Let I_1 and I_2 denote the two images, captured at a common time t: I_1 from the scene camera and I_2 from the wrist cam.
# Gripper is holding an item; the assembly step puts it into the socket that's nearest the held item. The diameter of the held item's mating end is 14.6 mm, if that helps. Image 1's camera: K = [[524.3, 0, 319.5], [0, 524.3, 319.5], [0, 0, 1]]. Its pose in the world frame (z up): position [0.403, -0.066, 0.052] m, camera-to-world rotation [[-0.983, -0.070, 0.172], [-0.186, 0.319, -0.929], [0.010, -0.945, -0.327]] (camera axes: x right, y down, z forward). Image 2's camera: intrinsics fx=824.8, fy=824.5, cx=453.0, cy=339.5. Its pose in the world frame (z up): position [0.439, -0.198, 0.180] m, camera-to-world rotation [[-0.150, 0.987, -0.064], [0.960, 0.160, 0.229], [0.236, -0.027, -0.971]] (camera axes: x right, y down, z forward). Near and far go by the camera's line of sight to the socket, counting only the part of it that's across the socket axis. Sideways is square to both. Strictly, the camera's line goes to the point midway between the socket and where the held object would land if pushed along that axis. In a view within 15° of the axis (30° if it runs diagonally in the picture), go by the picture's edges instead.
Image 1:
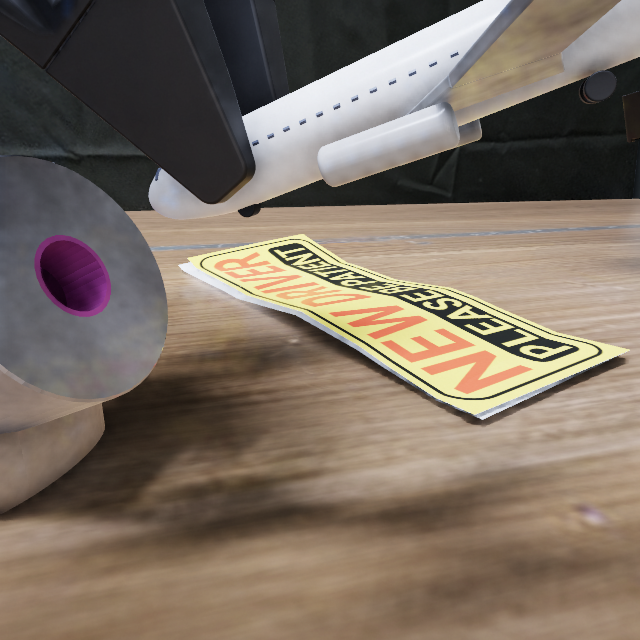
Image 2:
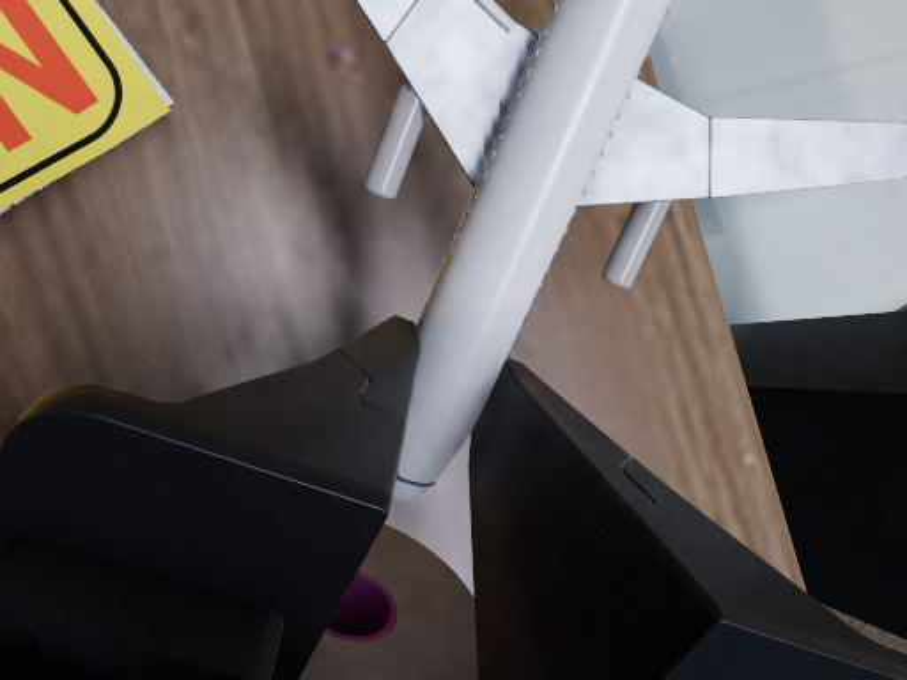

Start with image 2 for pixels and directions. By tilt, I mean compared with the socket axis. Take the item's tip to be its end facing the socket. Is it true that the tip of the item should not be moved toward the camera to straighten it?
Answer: Yes
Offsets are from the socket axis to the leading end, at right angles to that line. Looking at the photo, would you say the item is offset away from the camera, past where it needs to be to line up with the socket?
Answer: No
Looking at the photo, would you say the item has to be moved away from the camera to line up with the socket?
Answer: Yes
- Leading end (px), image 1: (154, 202)
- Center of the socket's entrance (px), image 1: (75, 275)
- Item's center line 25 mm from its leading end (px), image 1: (251, 162)
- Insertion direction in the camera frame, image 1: [-0.86, 0.31, 0.41]
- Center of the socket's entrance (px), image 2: (346, 601)
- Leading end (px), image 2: (392, 498)
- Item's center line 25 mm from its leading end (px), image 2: (447, 369)
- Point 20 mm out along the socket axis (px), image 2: (381, 517)
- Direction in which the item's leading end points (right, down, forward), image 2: [-0.38, 0.89, 0.24]
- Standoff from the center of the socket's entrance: 28 mm
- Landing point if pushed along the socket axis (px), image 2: (340, 622)
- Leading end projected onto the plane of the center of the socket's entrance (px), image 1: (66, 251)
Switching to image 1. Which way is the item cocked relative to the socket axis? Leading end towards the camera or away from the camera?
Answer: Away
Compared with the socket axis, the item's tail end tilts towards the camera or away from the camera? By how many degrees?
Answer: 3° towards
